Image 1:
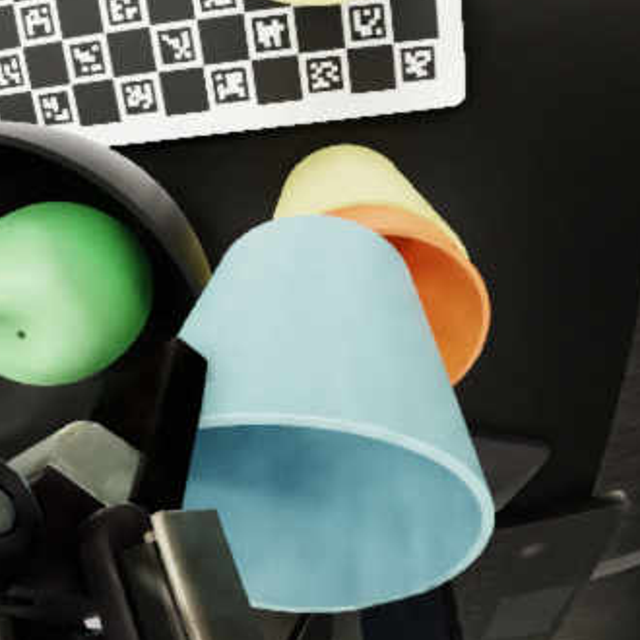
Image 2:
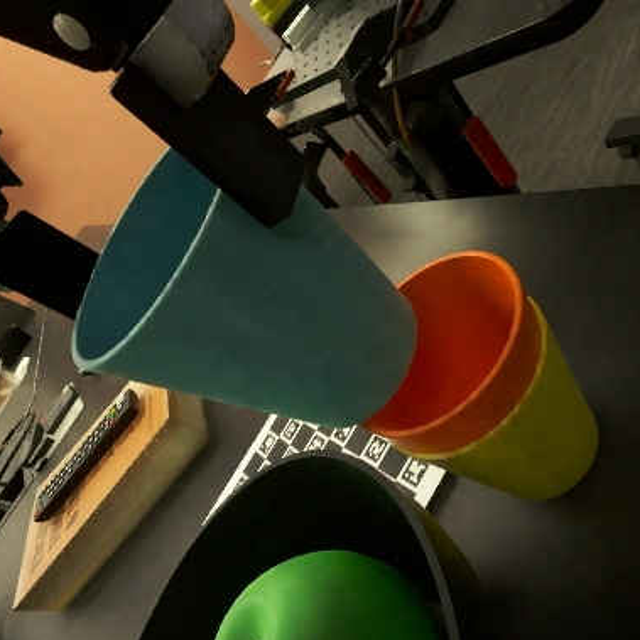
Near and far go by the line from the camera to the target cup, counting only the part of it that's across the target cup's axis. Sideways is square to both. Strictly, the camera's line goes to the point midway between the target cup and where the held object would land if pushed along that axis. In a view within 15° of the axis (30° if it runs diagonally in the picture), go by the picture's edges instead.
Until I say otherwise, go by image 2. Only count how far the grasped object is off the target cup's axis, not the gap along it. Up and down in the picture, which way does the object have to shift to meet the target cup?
Up
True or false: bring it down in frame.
False
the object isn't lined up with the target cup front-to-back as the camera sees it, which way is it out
back, away from the camera
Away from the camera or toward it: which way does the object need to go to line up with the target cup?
toward
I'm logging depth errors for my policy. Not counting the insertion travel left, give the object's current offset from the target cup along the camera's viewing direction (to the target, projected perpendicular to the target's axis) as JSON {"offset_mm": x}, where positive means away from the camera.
{"offset_mm": 16.8}
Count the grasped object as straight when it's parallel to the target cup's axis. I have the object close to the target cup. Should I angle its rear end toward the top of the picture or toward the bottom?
Top
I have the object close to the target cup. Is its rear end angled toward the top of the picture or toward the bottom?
Bottom
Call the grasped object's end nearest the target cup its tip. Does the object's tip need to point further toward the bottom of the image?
Yes
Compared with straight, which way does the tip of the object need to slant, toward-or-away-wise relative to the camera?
Toward the camera
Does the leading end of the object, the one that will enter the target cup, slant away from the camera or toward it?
away
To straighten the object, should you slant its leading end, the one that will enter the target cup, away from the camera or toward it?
toward
